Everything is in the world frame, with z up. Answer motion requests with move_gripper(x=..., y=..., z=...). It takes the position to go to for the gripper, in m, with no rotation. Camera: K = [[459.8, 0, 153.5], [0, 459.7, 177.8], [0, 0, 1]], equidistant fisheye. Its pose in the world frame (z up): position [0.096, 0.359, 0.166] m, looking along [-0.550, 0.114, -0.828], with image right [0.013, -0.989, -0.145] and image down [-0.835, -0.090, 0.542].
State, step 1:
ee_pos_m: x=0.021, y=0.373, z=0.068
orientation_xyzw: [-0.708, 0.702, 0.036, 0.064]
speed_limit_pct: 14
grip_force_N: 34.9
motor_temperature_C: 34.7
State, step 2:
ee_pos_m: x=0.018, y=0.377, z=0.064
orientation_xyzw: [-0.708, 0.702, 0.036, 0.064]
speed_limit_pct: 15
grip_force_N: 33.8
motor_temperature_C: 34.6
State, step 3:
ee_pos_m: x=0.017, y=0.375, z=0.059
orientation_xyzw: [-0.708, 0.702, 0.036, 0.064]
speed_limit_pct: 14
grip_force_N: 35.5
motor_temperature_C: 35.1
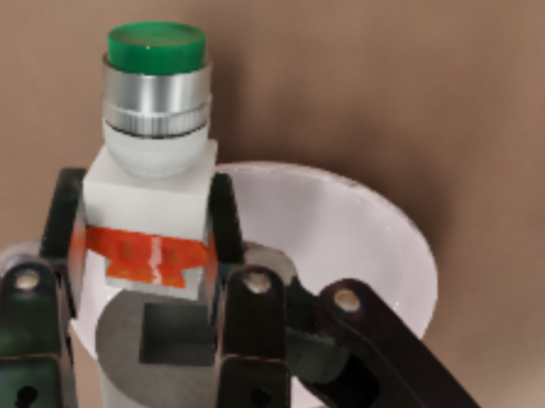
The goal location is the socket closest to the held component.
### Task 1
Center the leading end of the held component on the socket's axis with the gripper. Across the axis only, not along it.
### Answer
move_gripper(x=0.017, y=0.362, z=0.057)

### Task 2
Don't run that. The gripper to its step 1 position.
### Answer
move_gripper(x=0.021, y=0.373, z=0.068)

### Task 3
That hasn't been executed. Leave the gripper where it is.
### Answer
move_gripper(x=0.017, y=0.375, z=0.059)
